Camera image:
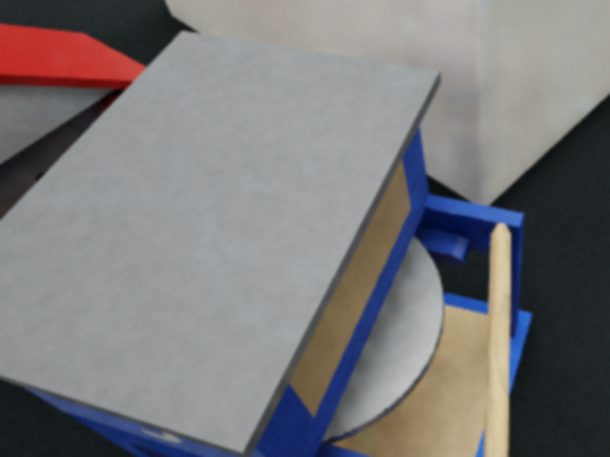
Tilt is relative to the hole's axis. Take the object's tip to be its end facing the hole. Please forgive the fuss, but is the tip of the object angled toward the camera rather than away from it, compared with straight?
Yes
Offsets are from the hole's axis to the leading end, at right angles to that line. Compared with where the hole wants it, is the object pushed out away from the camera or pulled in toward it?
Pulled in
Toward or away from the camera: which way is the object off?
Toward the camera
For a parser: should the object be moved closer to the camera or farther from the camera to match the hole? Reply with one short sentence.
It should be moved farther from the camera.
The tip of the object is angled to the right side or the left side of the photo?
It is angled to the left side.
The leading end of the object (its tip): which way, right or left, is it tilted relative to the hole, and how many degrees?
Left, 15°
